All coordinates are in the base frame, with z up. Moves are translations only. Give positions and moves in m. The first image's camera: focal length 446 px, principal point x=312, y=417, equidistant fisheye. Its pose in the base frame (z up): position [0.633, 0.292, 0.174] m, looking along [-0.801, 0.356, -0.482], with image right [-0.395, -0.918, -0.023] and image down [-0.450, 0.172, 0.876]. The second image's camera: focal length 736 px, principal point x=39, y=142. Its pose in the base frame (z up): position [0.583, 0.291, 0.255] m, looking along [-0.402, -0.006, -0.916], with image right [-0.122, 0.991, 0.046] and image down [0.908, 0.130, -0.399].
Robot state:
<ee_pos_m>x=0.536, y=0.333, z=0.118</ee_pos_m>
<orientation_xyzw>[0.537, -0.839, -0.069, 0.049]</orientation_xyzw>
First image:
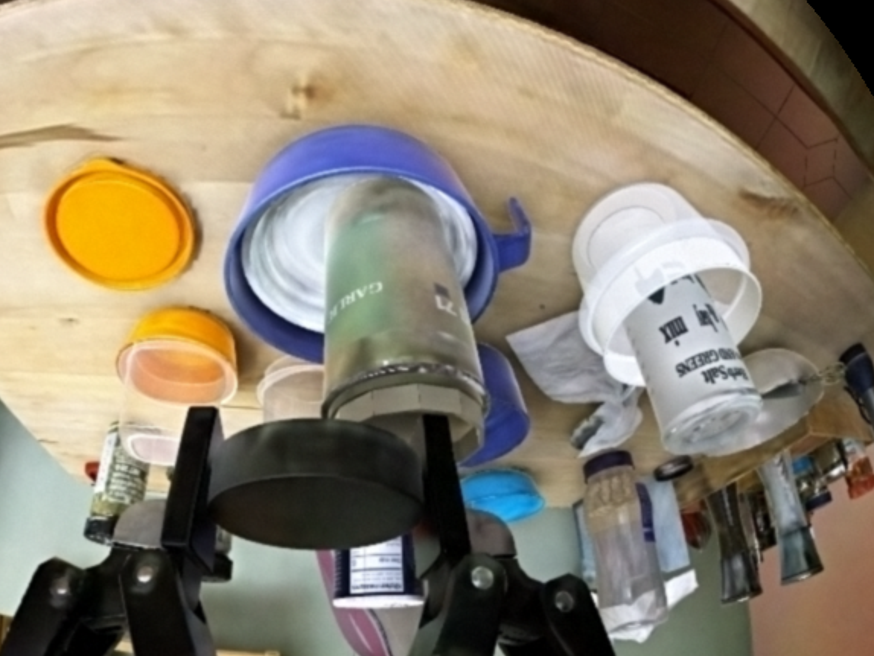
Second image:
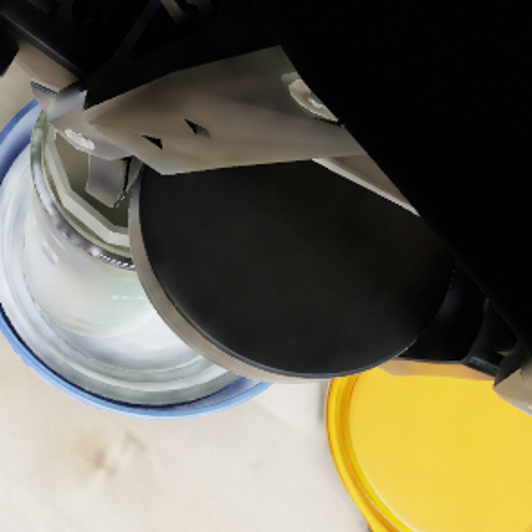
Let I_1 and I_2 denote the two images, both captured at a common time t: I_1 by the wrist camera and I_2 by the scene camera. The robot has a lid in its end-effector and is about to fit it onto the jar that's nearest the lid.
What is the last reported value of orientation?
[0.537, -0.839, -0.069, 0.049]

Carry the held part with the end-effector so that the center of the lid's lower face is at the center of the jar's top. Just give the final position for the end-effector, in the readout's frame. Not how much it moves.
x=0.515, y=0.314, z=0.106
